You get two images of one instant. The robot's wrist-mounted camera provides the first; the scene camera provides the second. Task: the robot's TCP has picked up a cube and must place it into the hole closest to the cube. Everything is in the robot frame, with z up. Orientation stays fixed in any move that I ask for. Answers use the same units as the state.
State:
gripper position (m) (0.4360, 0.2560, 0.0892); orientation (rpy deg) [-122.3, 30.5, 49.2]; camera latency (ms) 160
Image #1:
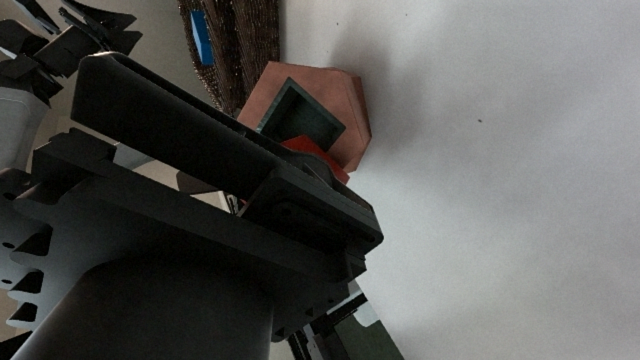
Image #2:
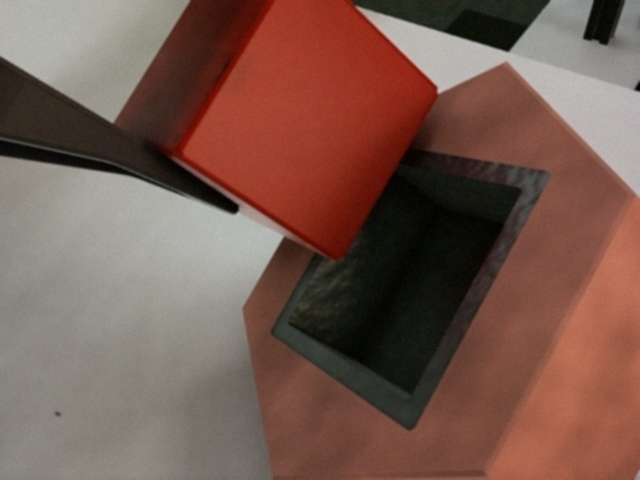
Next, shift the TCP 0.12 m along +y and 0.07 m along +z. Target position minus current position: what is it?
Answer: (0.0000, 0.1200, 0.0700)
